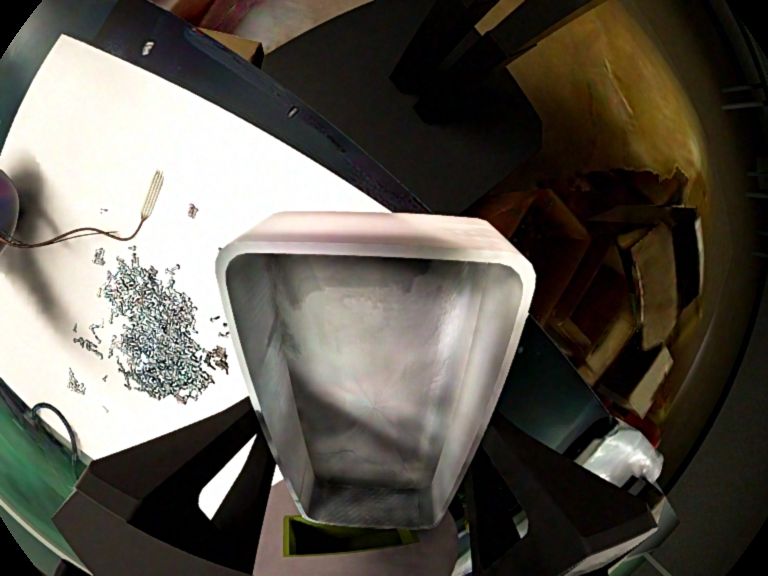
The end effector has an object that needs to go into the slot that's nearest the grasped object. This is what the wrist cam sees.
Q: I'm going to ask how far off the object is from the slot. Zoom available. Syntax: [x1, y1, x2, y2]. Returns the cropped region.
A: [170, 116, 630, 576]
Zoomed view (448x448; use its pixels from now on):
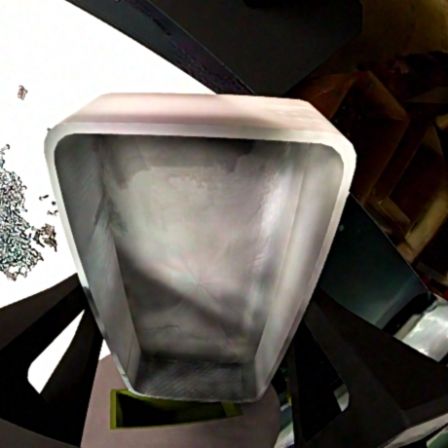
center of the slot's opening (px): (173, 405)
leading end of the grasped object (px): (196, 380)
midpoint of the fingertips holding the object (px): (198, 276)
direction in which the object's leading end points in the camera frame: [-0.03, 0.89, 0.45]
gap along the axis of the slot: 23.2 mm
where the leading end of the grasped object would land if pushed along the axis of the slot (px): (196, 402)
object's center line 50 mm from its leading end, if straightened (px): (196, 312)
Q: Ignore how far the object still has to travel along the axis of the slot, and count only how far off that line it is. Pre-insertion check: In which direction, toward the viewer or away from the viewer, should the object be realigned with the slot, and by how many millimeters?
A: Toward the viewer, 1.8 mm
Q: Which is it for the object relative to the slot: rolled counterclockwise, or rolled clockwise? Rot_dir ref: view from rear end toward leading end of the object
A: clockwise
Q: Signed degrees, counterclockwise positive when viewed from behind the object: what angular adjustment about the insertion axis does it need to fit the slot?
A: +14
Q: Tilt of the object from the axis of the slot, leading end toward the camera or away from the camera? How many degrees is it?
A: away, 15 degrees
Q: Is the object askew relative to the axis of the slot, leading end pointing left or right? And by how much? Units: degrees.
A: right, 1 degree
